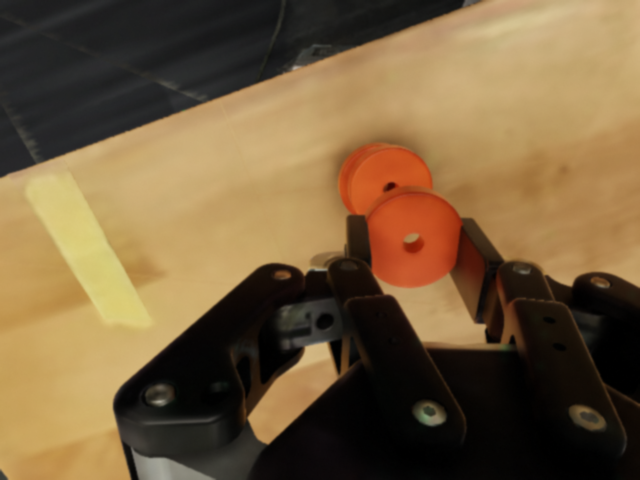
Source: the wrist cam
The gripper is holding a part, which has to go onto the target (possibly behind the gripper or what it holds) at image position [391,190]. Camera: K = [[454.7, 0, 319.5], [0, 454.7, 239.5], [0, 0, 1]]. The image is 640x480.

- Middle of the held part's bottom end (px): [408, 232]
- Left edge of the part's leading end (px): [359, 231]
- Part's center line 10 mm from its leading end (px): [412, 242]
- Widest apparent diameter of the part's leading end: 100 px
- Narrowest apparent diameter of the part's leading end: 90 px
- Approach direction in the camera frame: [-0.06, -0.35, 0.94]
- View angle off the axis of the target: 19 deg
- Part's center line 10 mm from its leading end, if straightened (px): [415, 241]
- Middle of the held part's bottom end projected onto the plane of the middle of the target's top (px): [389, 206]
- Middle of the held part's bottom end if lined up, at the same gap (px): [410, 213]

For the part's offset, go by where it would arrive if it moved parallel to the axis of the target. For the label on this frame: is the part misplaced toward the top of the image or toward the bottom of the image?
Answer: Bottom

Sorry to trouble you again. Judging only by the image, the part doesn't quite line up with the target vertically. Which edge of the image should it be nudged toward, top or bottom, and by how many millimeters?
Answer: Top, 8 mm

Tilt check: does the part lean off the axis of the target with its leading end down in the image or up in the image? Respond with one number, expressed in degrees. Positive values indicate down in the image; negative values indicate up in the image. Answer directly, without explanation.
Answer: -1

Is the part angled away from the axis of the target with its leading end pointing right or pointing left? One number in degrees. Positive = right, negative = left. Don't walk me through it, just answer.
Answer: +5
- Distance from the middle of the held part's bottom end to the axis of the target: 8 mm
